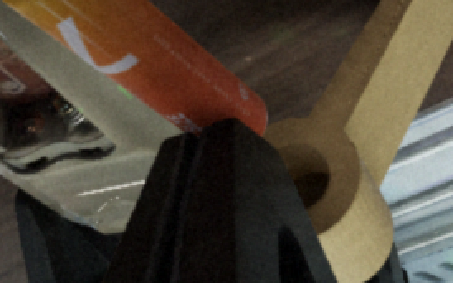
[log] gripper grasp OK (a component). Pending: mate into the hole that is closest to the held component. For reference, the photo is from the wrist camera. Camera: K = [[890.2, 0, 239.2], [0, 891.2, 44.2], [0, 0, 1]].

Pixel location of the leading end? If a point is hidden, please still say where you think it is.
(242, 129)
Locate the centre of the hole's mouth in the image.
(294, 177)
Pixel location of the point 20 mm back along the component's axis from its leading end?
(161, 65)
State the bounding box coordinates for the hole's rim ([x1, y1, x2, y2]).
[259, 143, 329, 212]
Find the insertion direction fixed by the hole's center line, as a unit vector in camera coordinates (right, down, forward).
[0.33, 0.49, 0.81]
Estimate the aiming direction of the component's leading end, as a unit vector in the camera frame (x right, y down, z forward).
[0.51, 0.47, 0.72]
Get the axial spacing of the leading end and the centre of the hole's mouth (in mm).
27
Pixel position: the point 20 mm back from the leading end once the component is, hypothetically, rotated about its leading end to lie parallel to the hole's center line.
(189, 61)
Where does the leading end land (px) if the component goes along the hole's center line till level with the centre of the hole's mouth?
(295, 197)
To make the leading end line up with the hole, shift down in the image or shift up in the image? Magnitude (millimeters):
4 mm up
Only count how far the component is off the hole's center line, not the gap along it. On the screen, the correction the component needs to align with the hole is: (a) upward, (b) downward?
(a) upward
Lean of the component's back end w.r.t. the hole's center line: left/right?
Left
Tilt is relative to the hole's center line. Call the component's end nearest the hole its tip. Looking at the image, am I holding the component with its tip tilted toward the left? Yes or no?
No
